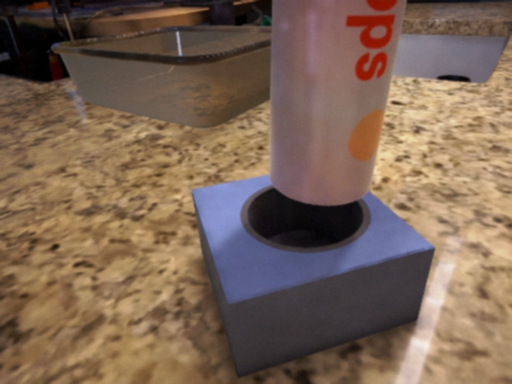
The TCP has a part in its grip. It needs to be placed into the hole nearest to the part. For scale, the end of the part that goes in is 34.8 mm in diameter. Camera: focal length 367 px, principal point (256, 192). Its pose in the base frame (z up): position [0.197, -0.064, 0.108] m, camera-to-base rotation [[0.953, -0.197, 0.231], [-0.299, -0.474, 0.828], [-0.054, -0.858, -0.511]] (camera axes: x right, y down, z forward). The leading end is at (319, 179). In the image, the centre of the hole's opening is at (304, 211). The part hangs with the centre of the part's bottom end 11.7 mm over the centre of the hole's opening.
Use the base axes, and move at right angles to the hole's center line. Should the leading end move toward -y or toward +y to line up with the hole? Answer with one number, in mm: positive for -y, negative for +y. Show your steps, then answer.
Move to the right ≈ -4.8 mm, along [0.90, -0.43, 0.00]
Move further from the camera ≈ -1.9 mm, along [0.43, 0.90, 0.00]
y: -4.8 × -0.43 + -1.9 × 0.9 = 0.4 mm
Answer: -0.4
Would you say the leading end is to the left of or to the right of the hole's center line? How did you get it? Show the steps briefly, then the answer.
Leading end at (319, 179), hole at (304, 211)
Gap along the axis ≈ 11.7 mm
Pushed straight in, it lands at (317, 208)
Its miss has a component of 13.5 px to the right
Scale that way ≈ 2.84 px/mm
Offset = 13.5 / 2.84 = 4.8 mm
Answer: right
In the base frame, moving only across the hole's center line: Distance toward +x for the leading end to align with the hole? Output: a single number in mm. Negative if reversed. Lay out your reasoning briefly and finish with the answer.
Move to the right ≈ -4.8 mm, along [0.90, -0.43, 0.00]
Move further from the camera ≈ -1.9 mm, along [0.43, 0.90, 0.00]
x: -4.8 × 0.9 + -1.9 × 0.43 = -5.1 mm
Answer: -5.1
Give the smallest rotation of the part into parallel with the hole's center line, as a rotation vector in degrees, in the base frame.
[-2, -3, 0]
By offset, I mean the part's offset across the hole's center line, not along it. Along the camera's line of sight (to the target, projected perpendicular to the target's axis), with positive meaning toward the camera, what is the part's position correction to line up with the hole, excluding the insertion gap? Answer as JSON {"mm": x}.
{"mm": 1.9}
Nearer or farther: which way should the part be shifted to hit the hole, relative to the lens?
Nearer
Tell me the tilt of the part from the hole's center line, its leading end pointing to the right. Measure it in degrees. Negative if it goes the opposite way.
-4
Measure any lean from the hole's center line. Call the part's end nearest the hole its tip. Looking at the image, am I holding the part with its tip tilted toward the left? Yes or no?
Yes
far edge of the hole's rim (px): (305, 182)
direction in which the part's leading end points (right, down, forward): [-0.01, 0.85, 0.53]
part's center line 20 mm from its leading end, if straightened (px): (321, 124)
